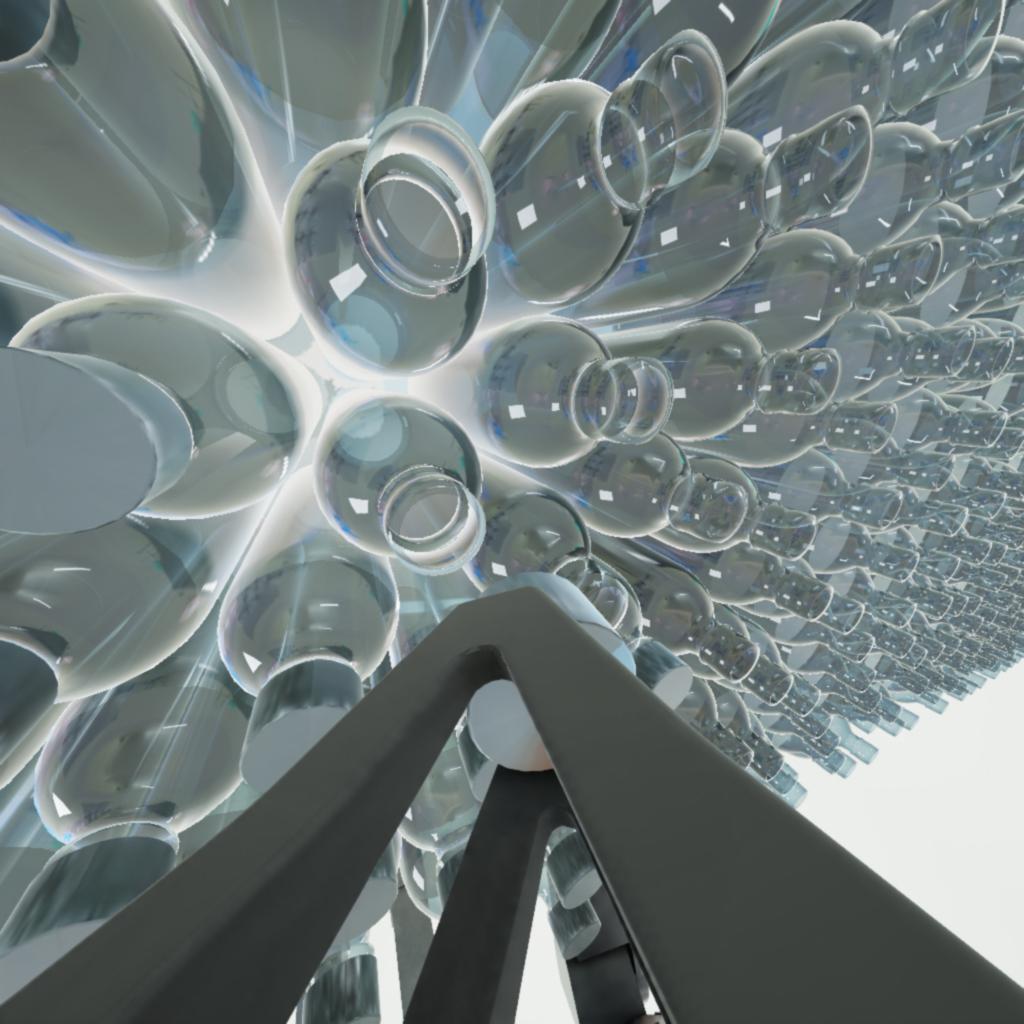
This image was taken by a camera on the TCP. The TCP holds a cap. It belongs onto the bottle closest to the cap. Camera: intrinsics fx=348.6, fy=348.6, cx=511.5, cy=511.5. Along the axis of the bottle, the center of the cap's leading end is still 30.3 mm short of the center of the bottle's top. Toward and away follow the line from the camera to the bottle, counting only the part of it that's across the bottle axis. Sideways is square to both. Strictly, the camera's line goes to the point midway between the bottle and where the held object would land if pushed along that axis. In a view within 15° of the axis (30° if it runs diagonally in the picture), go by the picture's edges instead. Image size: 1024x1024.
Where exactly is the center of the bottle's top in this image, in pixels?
[440, 532]
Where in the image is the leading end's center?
[526, 635]
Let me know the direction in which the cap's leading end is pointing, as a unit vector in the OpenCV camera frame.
[-0.25, -0.28, 0.93]
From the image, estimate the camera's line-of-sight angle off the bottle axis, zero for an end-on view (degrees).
26
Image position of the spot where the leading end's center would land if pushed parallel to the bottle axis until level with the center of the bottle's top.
[475, 567]
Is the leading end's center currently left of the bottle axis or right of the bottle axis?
Right
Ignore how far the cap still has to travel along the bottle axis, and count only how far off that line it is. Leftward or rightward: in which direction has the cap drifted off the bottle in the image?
Rightward
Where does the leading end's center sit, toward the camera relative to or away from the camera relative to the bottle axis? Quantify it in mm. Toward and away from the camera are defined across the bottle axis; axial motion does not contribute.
15 mm away
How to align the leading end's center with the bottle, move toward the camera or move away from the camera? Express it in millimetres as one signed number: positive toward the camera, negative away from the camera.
15
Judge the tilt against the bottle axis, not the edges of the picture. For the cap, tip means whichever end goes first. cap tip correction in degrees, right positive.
-8
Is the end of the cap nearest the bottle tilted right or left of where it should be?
right
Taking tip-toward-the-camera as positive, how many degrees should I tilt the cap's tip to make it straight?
8 degrees
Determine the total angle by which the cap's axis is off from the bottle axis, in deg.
11
